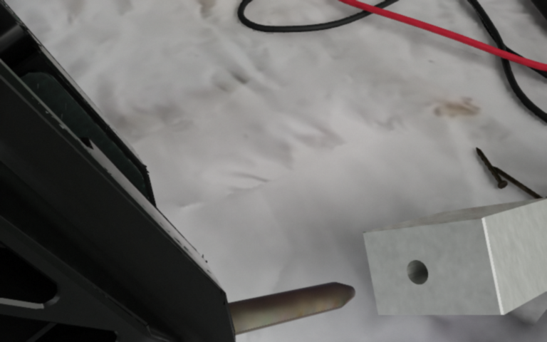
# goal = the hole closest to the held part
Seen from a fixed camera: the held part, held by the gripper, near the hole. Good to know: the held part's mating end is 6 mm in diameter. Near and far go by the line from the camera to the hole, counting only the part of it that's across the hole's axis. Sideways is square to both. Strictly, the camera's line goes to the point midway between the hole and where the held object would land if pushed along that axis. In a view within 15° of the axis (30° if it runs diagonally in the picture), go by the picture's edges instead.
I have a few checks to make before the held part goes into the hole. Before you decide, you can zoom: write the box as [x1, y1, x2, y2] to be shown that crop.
[190, 42, 490, 342]
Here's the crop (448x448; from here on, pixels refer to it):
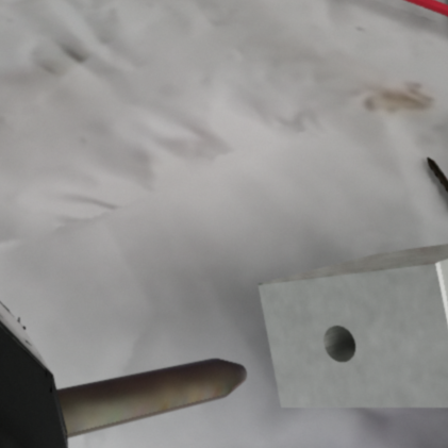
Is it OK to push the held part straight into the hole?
Not yet. Tilt the held part's rear end 4° toward the bottom of the picture and 5° further from the camera, pivoting on its leading end. Shift the held part 1.0 mm toward the bottom of the picture and 3.7 mm further from the camera. Then push it straight in.
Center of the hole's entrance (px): (339, 343)
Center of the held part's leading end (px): (238, 373)
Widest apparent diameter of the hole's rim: 38 px
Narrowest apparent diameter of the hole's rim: 30 px
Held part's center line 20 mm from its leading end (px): (153, 392)
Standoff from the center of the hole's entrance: 32.7 mm
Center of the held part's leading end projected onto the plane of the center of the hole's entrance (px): (353, 332)
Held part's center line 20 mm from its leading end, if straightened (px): (148, 405)
